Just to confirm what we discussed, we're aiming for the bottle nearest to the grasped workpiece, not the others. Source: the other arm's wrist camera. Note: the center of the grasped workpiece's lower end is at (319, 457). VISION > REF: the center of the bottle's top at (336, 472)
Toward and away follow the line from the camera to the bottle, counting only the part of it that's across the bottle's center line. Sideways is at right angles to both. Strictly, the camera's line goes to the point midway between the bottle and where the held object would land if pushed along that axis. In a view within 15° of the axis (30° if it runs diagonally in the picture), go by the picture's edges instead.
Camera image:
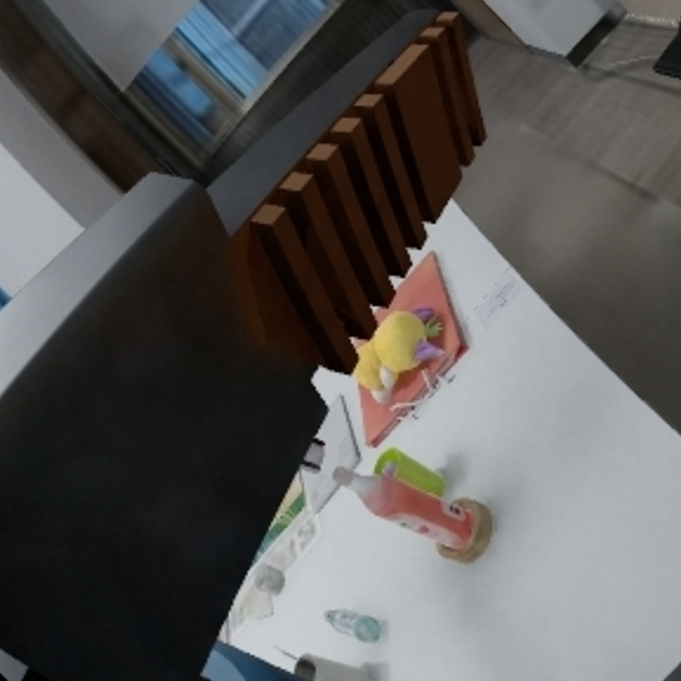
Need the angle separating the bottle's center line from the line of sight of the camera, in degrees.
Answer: 65.8 degrees
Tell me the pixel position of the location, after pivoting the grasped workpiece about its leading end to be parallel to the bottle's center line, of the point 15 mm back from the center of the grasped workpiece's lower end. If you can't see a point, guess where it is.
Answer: (309, 452)
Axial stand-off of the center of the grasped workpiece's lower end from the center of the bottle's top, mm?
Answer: Unclear at this size: probably 0 to 85 mm. A closer look would help.
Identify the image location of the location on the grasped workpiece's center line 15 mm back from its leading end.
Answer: (308, 452)
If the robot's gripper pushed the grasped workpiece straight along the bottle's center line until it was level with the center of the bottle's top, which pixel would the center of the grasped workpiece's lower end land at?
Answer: (339, 468)
